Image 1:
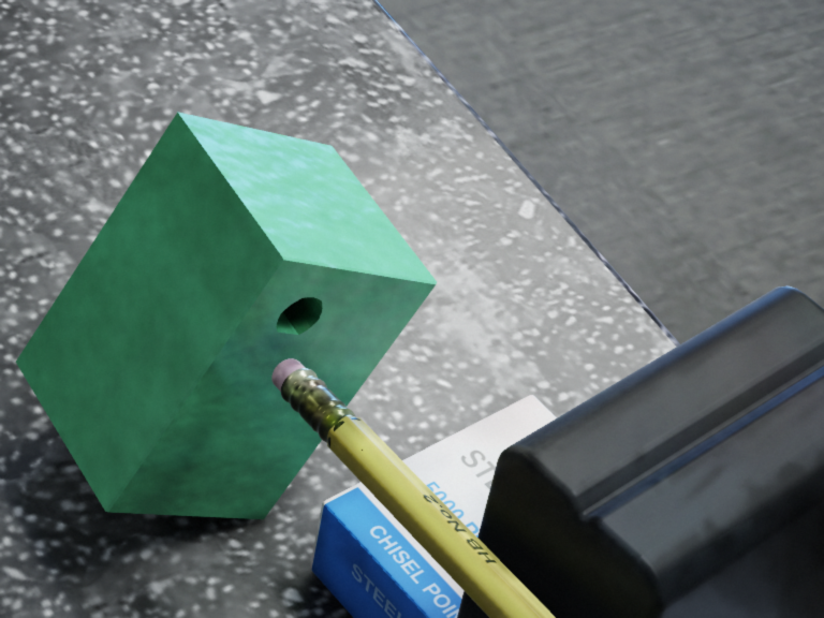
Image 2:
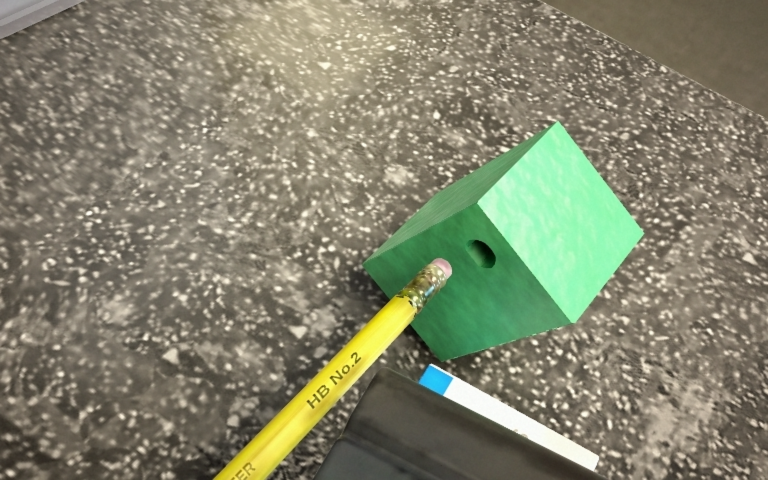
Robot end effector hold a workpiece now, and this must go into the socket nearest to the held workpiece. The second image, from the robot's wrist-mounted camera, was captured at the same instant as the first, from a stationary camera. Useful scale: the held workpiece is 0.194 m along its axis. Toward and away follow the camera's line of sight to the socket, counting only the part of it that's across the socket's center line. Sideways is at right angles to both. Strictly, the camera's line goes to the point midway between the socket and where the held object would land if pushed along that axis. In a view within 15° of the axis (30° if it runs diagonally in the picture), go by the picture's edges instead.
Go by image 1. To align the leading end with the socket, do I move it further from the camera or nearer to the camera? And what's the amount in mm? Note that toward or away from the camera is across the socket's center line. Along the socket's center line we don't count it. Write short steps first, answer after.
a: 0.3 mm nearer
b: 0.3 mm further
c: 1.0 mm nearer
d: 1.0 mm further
Image 1: leading end at [284, 371], socket at [299, 317]
Image 2: leading end at [443, 266], socket at [480, 253]
Let g be the gap along the axis, d the offset away from image 1's camera, and s the offset to the right in image 1
s ≈ -7.9 mm
In image 1 it looks 6.4 mm out along the axis: 0.82 g + 0.57 d + 0.01 s = 6.4
In image 2 it looks -5.0 mm across the axis (right is positive): 0.69 d + 0.72 s = -5.0
Solving: g = 7.2 mm, d = 1.0 mm
So: c

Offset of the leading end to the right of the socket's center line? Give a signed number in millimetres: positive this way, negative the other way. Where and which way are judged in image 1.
-7.9

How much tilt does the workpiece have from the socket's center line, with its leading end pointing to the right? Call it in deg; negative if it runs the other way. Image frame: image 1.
-7

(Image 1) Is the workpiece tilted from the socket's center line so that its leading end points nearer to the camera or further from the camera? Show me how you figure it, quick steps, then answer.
If it were straight, the workpiece would be seen about 56° from end-on
It's seen about 49° from end-on
Its tail end leans 56 - 49 = 7° nearer to the camera, so its leading end points further from the camera
So: further

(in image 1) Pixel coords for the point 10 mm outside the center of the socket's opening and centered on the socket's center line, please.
[325, 354]

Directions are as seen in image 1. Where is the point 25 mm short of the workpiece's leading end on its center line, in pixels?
[359, 449]

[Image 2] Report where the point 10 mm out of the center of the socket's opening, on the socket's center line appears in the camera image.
[459, 276]

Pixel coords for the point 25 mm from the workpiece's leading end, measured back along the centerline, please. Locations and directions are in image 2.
[394, 317]

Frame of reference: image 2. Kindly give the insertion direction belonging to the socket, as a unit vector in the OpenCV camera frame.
[0.61, -0.57, 0.55]

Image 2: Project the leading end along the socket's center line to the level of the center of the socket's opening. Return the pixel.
[457, 251]

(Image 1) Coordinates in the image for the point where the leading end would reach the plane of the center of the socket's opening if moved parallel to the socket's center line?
[266, 344]

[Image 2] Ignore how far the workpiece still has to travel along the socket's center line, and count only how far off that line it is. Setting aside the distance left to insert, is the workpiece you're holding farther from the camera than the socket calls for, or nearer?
Farther

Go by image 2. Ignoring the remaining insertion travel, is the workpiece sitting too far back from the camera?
Yes.
